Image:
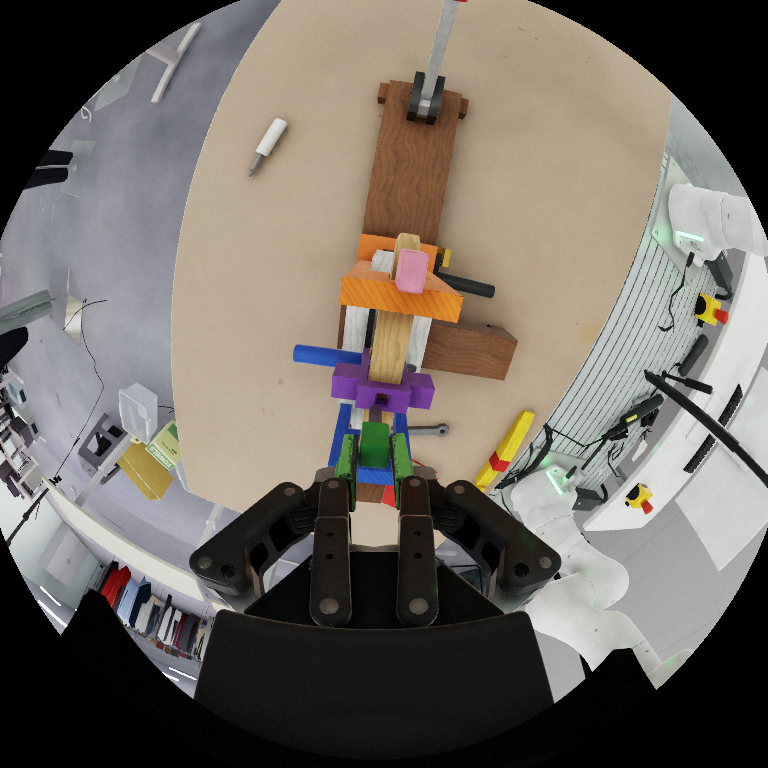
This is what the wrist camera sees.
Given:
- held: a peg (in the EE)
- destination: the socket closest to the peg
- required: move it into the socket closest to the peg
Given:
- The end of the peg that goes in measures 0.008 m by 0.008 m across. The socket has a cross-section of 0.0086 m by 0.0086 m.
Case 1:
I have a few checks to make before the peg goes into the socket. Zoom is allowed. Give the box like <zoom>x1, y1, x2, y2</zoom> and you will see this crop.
<zoom>320, 350, 420, 450</zoom>
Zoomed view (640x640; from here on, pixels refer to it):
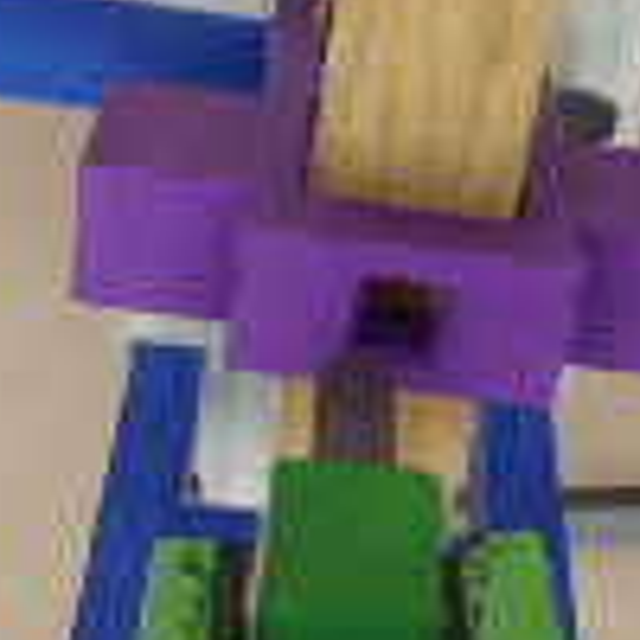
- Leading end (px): (352, 378)
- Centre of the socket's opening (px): (401, 321)
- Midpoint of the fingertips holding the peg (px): (344, 626)
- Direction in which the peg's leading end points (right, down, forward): [-0.02, -0.42, 0.91]
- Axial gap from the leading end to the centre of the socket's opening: 1 mm
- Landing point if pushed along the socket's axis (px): (353, 372)
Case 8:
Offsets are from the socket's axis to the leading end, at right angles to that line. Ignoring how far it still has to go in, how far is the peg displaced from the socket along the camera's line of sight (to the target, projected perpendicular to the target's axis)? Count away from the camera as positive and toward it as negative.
+7 mm
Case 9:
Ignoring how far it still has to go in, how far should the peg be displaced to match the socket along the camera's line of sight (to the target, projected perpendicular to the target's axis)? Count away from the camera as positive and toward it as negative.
-7 mm
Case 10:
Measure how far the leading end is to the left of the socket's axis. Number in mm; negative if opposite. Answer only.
+5
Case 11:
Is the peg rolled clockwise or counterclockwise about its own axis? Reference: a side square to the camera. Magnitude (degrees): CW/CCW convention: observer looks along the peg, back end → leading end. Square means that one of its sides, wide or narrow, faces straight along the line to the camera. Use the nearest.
Clockwise, 5 degrees
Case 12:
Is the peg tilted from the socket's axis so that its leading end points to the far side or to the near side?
Far side
